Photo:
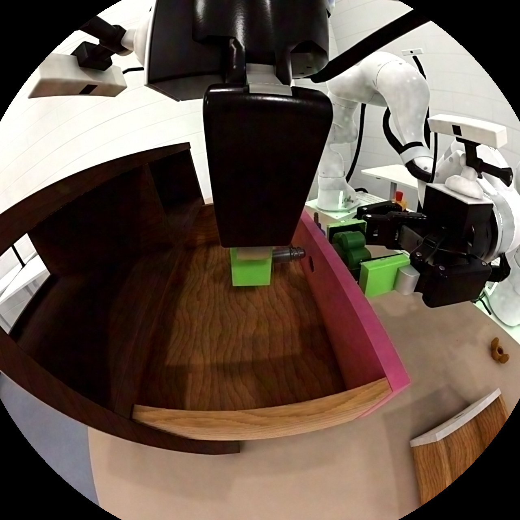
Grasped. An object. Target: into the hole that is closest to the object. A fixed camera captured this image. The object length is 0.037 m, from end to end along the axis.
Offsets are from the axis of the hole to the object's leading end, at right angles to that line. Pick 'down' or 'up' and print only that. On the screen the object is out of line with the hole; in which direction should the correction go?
down

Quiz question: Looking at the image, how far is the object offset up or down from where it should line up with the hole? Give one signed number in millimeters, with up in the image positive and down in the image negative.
+8.3 mm

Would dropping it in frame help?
Yes
